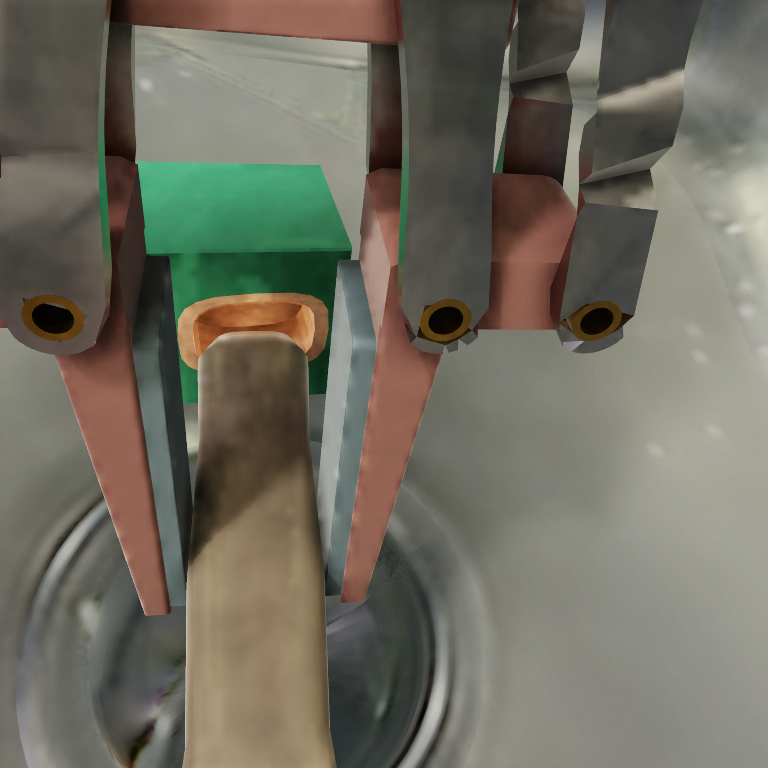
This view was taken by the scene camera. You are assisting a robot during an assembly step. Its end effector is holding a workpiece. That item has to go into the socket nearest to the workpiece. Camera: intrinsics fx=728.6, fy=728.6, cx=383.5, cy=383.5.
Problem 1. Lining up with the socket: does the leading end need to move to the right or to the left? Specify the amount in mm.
0.8 mm right

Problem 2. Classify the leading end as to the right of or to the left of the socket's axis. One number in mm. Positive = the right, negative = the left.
-0.8

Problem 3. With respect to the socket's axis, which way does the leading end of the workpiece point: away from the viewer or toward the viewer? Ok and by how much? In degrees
4° away

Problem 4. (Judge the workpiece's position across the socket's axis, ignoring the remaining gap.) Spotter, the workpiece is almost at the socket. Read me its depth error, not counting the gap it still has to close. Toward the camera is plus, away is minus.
-2.8 mm

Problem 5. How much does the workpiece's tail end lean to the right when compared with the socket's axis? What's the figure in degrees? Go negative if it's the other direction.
-6

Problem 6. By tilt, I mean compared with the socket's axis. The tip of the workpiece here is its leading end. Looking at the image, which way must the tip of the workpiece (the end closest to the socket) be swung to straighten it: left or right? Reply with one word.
left
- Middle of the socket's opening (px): (255, 334)
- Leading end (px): (254, 348)
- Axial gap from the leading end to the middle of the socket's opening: 1.5 mm
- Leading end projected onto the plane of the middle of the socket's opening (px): (253, 343)
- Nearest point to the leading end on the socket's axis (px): (255, 338)
